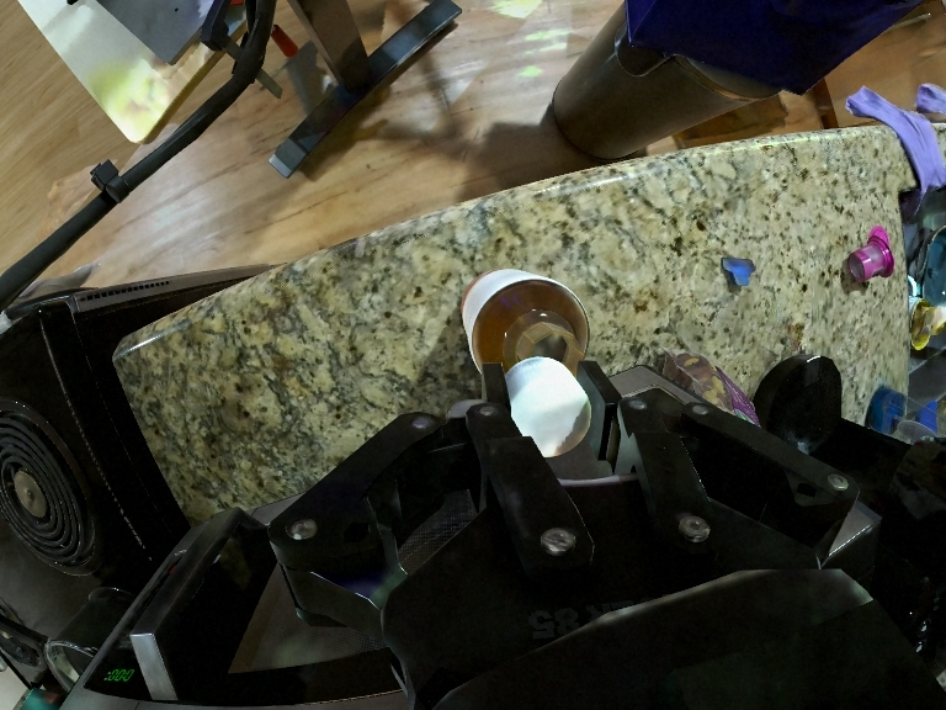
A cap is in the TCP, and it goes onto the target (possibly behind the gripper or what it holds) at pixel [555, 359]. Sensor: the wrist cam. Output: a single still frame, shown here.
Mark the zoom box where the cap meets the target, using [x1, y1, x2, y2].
[440, 290, 620, 470]
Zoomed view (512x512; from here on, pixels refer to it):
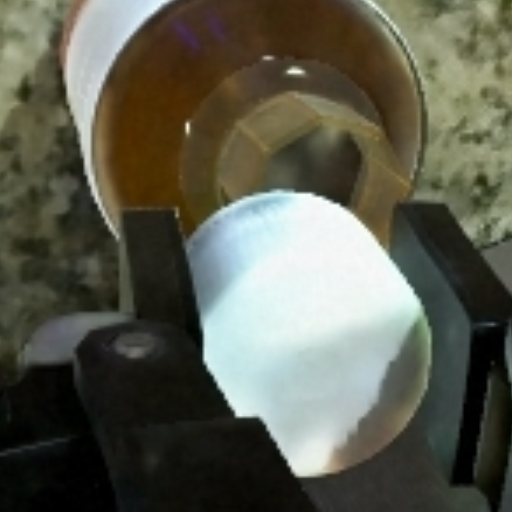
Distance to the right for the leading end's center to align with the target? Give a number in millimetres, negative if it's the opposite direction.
10.1
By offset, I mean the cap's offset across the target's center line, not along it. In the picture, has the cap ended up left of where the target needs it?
Yes
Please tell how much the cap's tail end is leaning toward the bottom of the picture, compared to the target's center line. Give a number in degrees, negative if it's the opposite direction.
5
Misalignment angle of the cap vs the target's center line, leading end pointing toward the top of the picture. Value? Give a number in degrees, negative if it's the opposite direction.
5
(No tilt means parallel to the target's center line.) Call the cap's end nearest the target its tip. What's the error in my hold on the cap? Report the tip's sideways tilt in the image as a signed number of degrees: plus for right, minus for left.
2°
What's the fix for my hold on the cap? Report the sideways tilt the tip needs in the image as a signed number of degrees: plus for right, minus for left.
-2°
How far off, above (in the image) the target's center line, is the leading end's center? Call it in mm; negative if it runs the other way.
-10.0
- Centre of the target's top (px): (329, 199)
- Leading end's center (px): (278, 298)
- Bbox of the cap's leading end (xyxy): [166, 191, 387, 399]
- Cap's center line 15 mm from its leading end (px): (297, 346)
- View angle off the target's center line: 20 degrees
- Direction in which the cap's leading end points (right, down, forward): [-0.02, -0.31, 0.95]
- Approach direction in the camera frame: [-0.07, -0.23, 0.97]
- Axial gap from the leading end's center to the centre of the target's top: 14.2 mm
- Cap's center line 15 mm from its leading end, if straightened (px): (303, 336)
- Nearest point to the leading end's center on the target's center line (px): (354, 224)
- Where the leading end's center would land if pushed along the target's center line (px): (258, 268)
